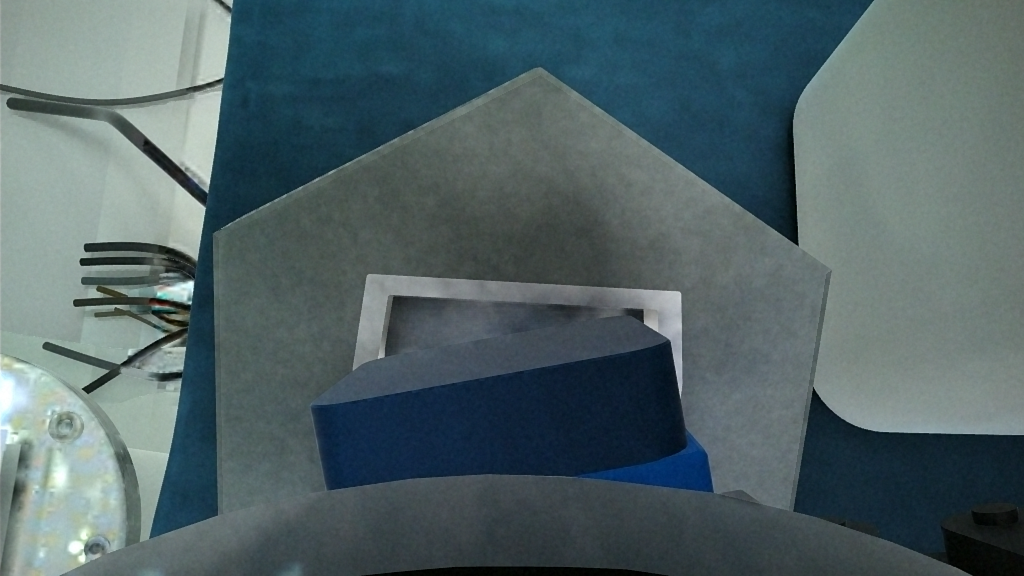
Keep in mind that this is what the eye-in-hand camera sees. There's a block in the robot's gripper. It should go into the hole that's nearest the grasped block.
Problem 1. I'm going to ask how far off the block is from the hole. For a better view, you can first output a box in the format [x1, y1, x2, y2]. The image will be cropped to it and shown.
[300, 106, 770, 576]
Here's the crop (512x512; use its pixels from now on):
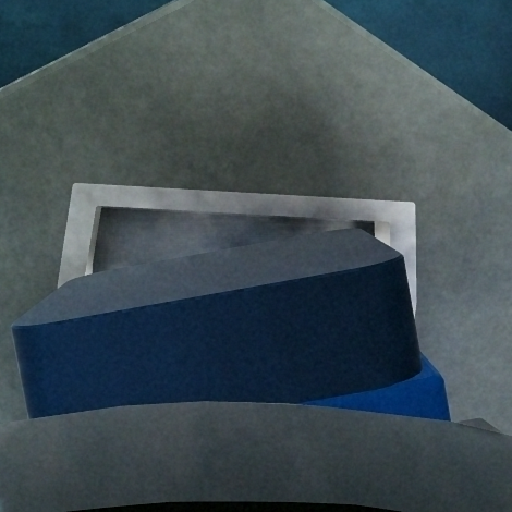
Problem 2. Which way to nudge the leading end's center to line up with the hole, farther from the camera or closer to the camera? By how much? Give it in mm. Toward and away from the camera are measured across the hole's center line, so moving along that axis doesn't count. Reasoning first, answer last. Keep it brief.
Leading end at (238, 381), hole at (234, 342)
Gap along the axis ≈ 10.3 mm
Pushed straight in, it lands at (237, 361)
Its miss has a component of 19.3 px farther from the camera
Scale that way ≈ 4.22 px/mm
Offset = 19.3 / 4.22 = 4.6 mm
Final answer: Closer, 4.6 mm
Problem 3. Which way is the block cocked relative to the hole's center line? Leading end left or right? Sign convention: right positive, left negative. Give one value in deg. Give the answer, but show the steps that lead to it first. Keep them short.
Leading end at (238, 381)
10 mm back along its center line: (238, 393)
If it were straight, that would be at (240, 403)
The difference has a component of 1.0 px left
At about 5.01 px/mm, that's 1.0 / 5.01 = 0.2 mm
Its rear end leans asin(0.2 / 10) = 1° that way, so its leading end points right
Final answer: 1
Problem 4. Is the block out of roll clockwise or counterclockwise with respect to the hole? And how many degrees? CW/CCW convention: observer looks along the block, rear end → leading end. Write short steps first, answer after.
Across its leading end, its midline runs from (88, 408) to (389, 354)
Matched to the hole, that would run from (86, 371) to (391, 391)
So it's rolled about 14° counterclockwise
Final answer: Counterclockwise, 14°
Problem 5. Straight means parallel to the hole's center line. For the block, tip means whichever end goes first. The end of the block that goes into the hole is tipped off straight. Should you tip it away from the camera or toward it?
toward
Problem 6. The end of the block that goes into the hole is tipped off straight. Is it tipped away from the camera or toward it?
away
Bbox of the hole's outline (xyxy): [77, 204, 401, 468]
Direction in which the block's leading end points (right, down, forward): [0.01, -0.05, 1.00]
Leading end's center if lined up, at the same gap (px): (236, 361)
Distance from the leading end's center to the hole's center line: 4.6 mm
